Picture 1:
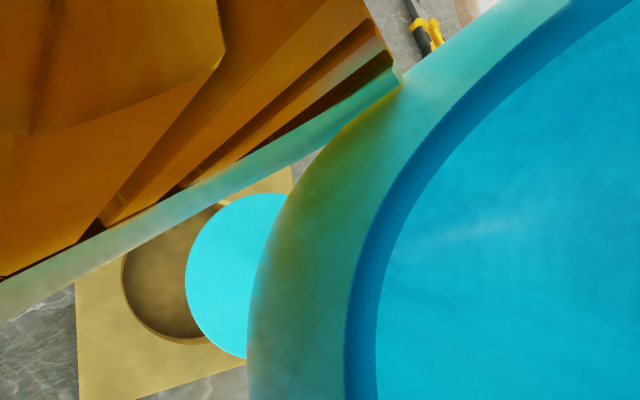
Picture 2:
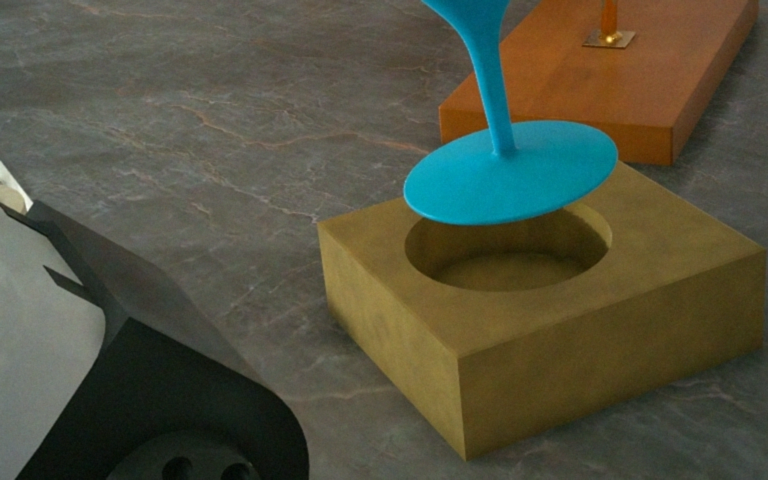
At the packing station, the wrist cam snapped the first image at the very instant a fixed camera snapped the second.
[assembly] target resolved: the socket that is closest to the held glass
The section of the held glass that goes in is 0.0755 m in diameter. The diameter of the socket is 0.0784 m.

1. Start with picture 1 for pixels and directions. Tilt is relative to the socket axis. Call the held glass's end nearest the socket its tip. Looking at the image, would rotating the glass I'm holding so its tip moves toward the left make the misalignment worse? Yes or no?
No
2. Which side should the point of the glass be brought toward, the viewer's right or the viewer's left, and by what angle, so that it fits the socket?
The viewer's left, 2°
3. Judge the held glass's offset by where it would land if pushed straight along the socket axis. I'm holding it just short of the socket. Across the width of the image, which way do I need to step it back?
To the left.
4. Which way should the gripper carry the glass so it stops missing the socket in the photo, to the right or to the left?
It should carry it to the left.
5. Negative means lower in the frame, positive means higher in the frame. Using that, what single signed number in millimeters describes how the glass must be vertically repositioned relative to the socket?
+5 mm
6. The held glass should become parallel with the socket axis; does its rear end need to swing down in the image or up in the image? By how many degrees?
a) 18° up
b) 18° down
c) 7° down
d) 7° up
d
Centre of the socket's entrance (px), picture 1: (205, 266)
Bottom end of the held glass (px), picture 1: (272, 272)
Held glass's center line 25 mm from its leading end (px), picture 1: (291, 277)
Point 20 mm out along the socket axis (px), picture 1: (212, 263)
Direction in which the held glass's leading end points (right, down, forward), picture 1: [-0.43, 0.12, 0.89]
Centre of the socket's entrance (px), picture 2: (507, 238)
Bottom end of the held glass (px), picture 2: (509, 172)
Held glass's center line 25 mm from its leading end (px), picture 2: (496, 107)
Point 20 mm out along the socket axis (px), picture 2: (504, 191)
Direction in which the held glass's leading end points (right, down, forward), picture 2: [0.23, 0.86, 0.46]
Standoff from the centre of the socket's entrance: 40 mm
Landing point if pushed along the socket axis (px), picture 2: (515, 270)
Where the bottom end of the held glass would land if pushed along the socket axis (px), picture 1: (248, 276)
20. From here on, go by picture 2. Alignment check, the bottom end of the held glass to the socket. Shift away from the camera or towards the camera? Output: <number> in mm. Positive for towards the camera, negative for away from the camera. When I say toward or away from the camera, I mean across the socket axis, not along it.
-24
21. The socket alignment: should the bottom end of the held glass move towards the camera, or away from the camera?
Away
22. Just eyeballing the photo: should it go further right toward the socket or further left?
It should go further left.
